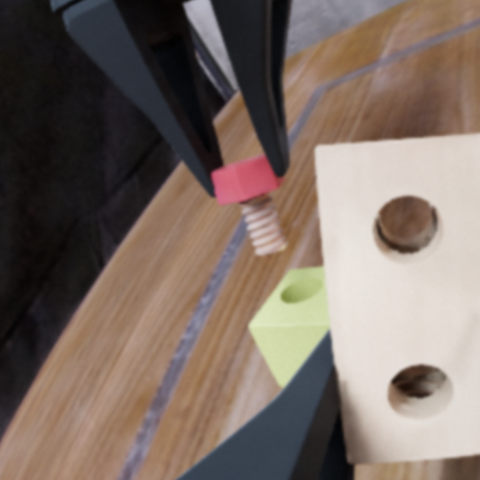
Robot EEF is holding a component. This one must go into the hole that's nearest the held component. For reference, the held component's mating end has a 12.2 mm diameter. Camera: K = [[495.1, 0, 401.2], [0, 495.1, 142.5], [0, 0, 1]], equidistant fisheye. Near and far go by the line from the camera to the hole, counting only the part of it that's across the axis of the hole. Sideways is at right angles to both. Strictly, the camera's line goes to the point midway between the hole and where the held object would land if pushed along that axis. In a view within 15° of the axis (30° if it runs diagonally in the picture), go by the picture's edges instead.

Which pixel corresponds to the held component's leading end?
(273, 250)

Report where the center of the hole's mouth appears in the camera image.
(301, 290)

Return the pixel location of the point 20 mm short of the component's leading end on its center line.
(254, 197)

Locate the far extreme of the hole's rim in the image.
(297, 281)

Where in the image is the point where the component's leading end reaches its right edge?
(288, 245)

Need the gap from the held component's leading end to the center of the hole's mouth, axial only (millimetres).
18.6

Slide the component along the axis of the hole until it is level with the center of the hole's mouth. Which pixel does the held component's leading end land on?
(291, 293)

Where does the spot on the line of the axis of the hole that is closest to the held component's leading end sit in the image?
(283, 247)

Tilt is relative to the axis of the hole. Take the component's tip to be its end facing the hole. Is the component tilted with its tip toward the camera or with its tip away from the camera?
It's tilted 8.0° with its tip toward the camera.
